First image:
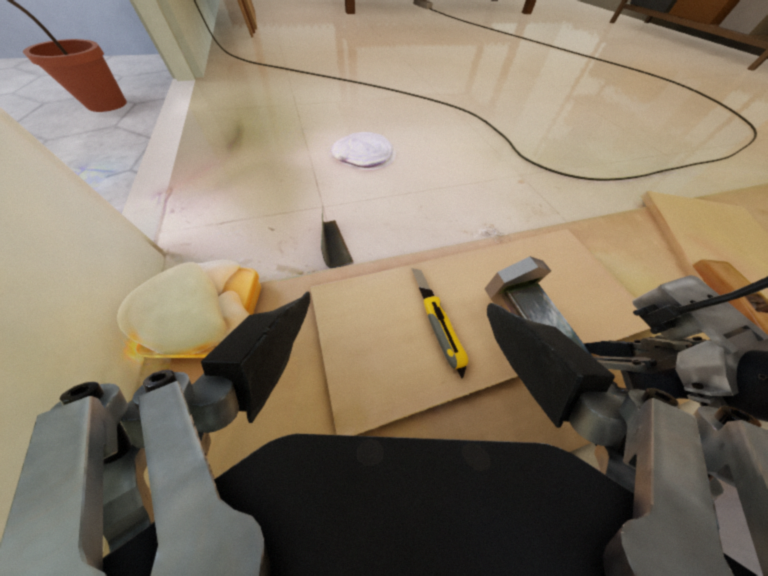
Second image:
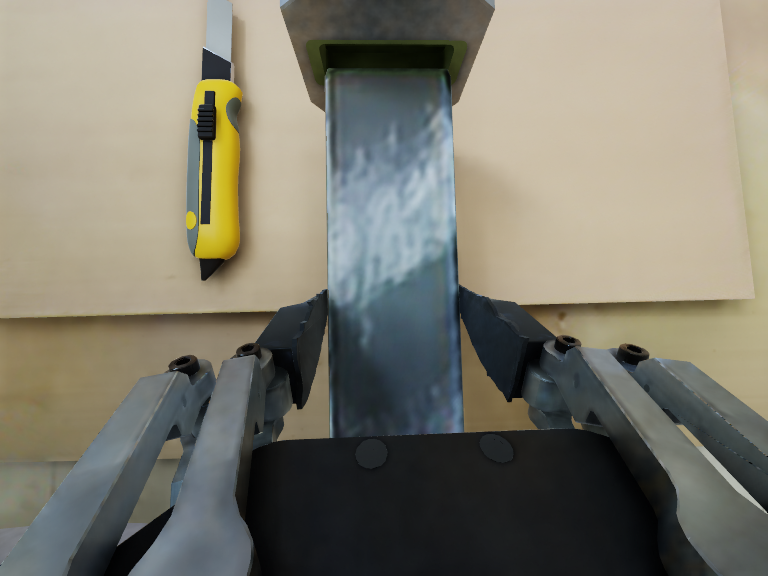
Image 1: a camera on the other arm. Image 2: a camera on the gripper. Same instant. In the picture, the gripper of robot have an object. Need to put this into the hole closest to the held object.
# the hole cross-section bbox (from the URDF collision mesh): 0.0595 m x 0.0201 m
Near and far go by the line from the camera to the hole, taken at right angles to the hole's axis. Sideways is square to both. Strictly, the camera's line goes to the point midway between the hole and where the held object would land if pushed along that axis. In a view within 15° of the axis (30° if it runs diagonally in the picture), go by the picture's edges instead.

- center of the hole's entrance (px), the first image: [520, 285]
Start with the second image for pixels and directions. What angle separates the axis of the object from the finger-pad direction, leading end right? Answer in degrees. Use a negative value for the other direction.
0.0
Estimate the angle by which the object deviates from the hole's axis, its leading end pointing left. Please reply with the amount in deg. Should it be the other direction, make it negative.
0.4
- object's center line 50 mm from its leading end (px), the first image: [538, 317]
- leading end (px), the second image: [387, 80]
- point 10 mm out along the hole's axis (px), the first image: [524, 291]
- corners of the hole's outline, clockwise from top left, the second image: [317, 43], [455, 44], [444, 82], [326, 82]
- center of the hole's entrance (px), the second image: [386, 65]
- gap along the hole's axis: 2.0 mm
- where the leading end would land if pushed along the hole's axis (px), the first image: [518, 287]
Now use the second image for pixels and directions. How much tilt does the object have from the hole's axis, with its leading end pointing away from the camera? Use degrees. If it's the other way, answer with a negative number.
-1.0
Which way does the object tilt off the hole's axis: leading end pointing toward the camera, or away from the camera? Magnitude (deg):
toward, 1.0°
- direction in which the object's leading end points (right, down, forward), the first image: [-0.30, -0.83, 0.48]
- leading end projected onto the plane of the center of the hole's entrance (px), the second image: [387, 77]
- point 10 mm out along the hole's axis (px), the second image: [386, 85]
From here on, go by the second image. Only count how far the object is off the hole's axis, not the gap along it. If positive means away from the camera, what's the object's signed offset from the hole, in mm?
+6.6 mm
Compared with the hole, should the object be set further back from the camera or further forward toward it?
Further forward
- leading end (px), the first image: [519, 288]
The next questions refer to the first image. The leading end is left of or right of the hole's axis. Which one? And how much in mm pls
left, 4.0 mm
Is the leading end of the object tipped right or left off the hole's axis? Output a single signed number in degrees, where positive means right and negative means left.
0.3
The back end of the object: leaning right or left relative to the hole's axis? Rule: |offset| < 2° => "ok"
ok
